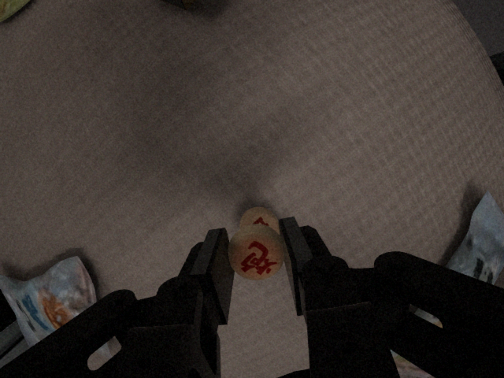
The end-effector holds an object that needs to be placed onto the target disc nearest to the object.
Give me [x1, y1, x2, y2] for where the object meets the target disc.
[190, 190, 320, 320]
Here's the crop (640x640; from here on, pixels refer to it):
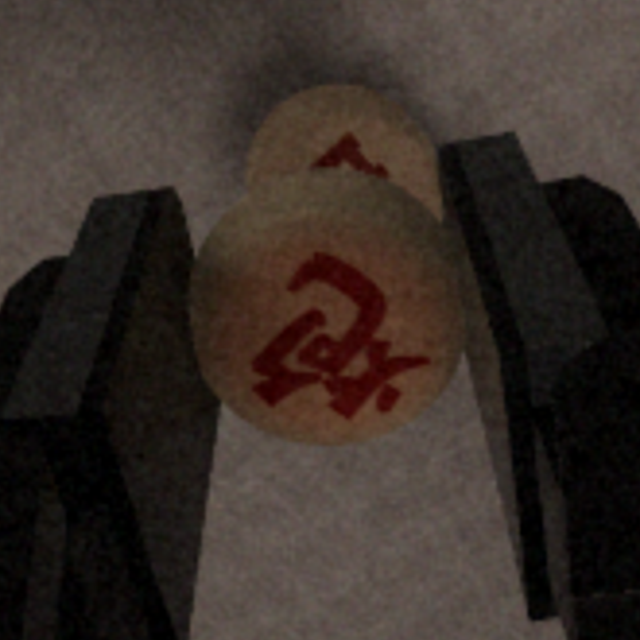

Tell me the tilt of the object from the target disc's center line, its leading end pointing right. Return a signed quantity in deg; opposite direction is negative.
0

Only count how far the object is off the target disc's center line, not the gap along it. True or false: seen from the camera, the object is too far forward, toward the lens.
True

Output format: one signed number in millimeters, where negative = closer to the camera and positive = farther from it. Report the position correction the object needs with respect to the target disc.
4.8
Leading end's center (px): [327, 281]
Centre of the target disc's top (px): [346, 208]
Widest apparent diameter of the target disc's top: 191 px
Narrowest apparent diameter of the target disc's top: 179 px
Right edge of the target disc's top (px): [443, 205]
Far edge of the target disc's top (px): [348, 298]
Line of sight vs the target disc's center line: 18°
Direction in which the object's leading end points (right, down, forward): [0.01, -0.23, 0.97]
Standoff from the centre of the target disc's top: 35.6 mm
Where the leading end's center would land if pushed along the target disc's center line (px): [328, 171]
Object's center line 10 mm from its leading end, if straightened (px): [327, 324]
